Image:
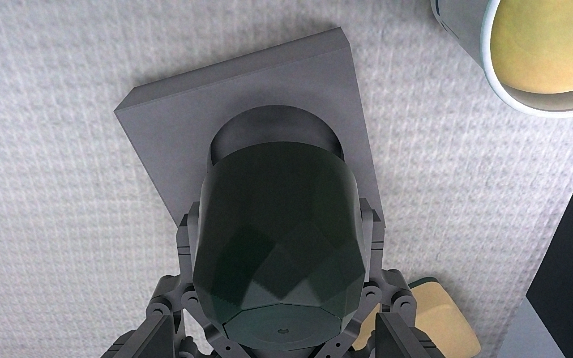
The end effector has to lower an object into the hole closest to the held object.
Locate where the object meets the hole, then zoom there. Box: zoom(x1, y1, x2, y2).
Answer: zoom(140, 10, 480, 350)
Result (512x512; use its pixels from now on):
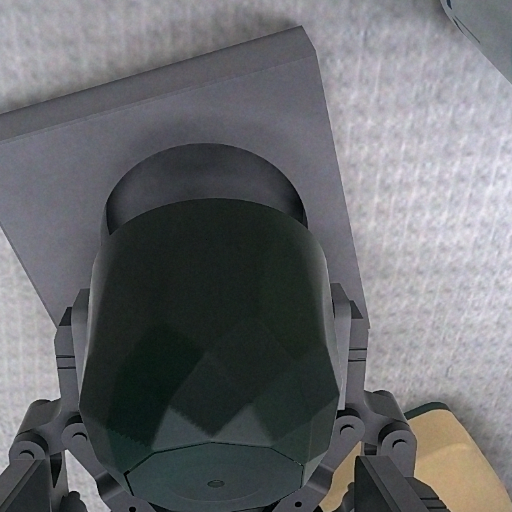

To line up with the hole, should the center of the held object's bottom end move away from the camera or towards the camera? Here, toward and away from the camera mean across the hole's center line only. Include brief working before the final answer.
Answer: Leading end at (210, 282), hole at (205, 240)
Gap along the axis ≈ 31.7 mm
Pushed straight in, it lands at (210, 232)
Its miss has a component of 7.4 px towards the camera
Scale that way ≈ 2.31 px/mm
Offset = 7.4 / 2.31 = 3.2 mm
Answer: Away

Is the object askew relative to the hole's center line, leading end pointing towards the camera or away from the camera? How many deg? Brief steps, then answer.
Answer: If it were straight, the object would be seen about 35° from end-on
It's seen about 51° from end-on
Its back end leans 51 - 35 = 16° away from the camera, so its leading end points towards the camera
Answer: Towards, 16°

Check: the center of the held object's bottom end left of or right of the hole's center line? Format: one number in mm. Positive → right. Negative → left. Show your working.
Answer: Leading end at (210, 282), hole at (205, 240)
Gap along the axis ≈ 31.7 mm
Pushed straight in, it lands at (210, 232)
Its miss has a component of 5.8 px right
Scale that way ≈ 2.7 px/mm
Offset = 5.8 / 2.7 = 2.1 mm
Answer: 2.1

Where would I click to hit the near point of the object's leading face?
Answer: (212, 196)

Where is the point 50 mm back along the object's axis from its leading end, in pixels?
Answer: (213, 424)

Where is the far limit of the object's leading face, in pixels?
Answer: (209, 346)

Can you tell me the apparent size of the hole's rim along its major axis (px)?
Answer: 207 px

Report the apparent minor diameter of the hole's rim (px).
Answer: 178 px

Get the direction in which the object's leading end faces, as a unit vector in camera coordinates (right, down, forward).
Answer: [-0.02, -0.75, 0.66]
